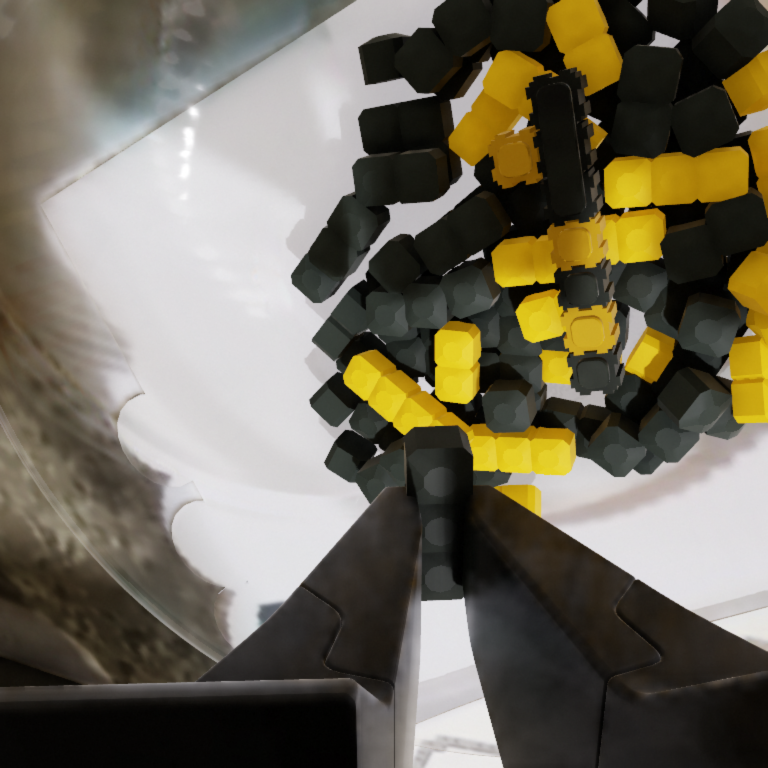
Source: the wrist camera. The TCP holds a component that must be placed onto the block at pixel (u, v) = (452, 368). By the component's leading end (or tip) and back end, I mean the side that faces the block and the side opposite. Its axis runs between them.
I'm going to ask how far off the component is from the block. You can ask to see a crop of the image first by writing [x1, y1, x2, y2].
[340, 290, 680, 630]
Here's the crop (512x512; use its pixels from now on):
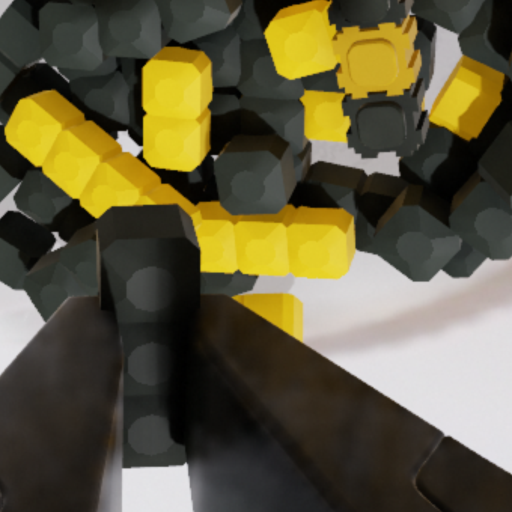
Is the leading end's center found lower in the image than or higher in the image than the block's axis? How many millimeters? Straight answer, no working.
lower, 2 mm
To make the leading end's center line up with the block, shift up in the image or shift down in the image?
up
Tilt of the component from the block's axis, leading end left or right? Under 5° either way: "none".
left
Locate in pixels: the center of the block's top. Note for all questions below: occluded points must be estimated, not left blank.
(168, 118)
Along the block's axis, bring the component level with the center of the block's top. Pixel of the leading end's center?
(253, 144)
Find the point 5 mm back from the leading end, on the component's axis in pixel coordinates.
(149, 348)
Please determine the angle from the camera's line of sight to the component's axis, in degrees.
31°
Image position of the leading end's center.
(144, 318)
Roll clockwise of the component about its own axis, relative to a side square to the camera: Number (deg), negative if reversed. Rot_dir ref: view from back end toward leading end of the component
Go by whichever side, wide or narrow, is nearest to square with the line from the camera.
+8
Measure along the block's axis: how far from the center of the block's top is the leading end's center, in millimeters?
44 mm
